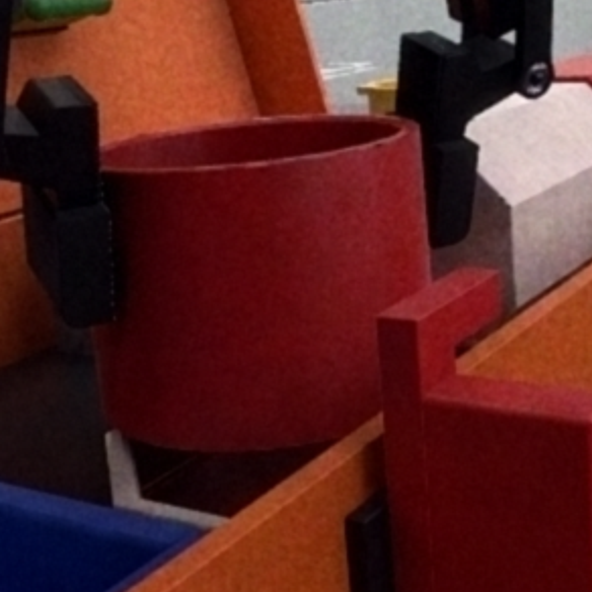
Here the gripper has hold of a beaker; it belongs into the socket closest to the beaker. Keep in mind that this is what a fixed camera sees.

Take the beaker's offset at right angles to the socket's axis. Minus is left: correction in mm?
7.5 mm
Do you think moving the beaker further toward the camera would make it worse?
No
